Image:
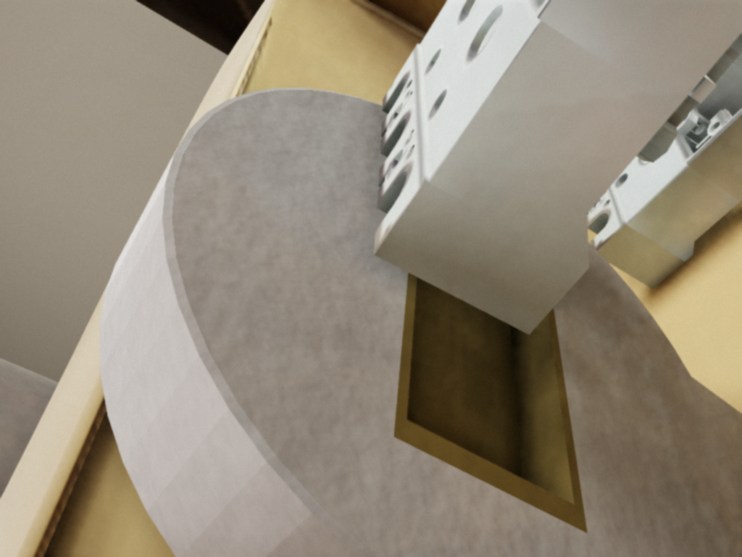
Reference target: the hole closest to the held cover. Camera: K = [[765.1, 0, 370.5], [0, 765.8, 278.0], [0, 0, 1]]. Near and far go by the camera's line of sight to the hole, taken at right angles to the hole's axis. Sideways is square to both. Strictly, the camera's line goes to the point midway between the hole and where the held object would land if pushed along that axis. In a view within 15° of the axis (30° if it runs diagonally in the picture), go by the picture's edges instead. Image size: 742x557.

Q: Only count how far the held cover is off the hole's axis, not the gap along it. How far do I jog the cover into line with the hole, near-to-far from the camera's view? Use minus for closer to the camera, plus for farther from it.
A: -15 mm
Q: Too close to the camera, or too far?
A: Too far.
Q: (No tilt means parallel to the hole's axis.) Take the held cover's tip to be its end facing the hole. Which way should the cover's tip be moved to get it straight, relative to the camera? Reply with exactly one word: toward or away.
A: away
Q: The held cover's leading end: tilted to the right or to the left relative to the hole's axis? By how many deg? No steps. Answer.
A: Right, 4 degrees
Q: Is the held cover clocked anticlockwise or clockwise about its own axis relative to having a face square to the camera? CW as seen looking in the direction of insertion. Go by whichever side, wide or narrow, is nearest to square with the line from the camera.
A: Anticlockwise
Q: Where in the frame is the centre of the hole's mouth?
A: [487, 312]
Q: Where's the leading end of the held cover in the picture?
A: [444, 197]
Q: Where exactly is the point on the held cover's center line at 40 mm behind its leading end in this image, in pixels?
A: [559, 38]
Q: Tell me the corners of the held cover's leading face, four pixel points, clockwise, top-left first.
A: [382, 99], [489, 160], [529, 334], [374, 254]
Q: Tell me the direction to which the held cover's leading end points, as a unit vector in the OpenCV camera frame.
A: [-0.50, 0.71, 0.49]
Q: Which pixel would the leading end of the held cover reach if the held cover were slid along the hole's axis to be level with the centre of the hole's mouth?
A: [429, 214]
